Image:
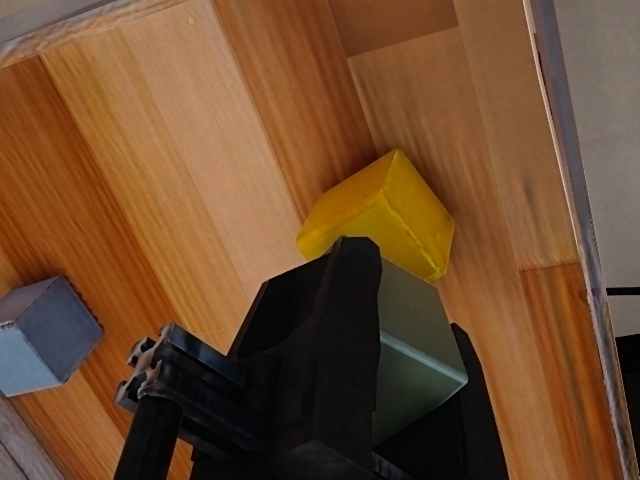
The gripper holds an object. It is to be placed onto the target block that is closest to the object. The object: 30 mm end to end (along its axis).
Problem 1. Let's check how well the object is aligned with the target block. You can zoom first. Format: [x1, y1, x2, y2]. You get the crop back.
[250, 150, 500, 400]
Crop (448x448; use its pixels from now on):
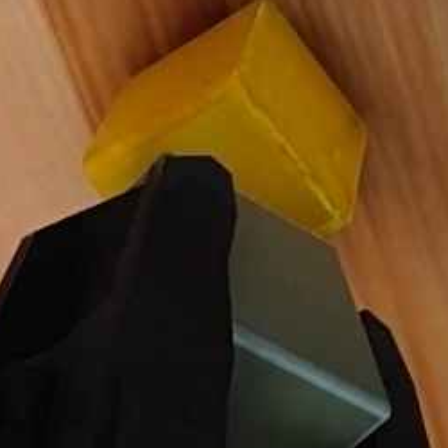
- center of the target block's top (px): (210, 199)
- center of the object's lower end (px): (183, 269)
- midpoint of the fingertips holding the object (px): (221, 281)
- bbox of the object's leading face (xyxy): [29, 142, 339, 379]
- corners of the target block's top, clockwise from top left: (75, 171), (234, 77), (351, 227), (189, 305)
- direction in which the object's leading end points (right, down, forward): [-0.07, -0.57, 0.82]
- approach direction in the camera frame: [0.26, -0.51, 0.82]
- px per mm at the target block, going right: 6.9
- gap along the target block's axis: 18.0 mm
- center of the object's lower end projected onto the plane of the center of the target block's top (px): (210, 196)
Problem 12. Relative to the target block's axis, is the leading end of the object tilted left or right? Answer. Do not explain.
left
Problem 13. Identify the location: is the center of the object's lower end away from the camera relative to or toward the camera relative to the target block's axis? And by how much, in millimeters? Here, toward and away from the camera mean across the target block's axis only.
0.4 mm toward
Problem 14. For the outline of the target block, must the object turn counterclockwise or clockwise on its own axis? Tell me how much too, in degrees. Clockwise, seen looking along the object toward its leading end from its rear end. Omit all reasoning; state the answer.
13.8° clockwise
